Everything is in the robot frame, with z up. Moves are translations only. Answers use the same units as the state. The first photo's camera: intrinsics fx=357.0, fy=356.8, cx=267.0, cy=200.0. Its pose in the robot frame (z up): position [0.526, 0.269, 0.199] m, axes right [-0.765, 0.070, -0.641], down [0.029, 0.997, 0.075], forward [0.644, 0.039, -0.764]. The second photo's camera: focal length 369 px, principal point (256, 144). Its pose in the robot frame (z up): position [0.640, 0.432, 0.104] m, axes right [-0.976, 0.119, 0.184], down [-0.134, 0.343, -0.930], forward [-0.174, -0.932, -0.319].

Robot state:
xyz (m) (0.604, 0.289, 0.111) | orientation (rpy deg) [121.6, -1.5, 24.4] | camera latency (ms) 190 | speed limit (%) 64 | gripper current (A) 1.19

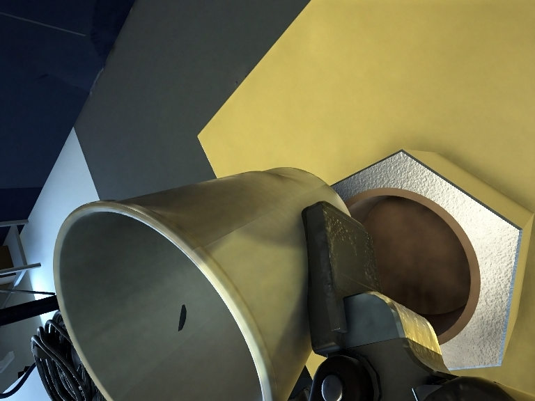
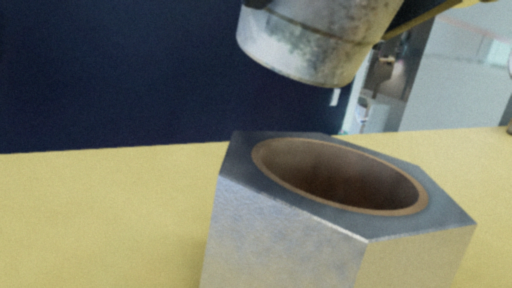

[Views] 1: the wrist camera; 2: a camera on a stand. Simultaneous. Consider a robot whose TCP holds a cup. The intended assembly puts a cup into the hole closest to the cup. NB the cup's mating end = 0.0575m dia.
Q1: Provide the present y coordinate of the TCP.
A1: 0.289 m
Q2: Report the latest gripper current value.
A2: 1.19 A
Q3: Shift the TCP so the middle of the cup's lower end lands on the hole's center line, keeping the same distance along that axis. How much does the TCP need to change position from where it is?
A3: (-0.021, 0.021, 0.000)
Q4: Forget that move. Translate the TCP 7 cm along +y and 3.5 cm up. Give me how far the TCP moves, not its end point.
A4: (0.000, 0.070, 0.035)
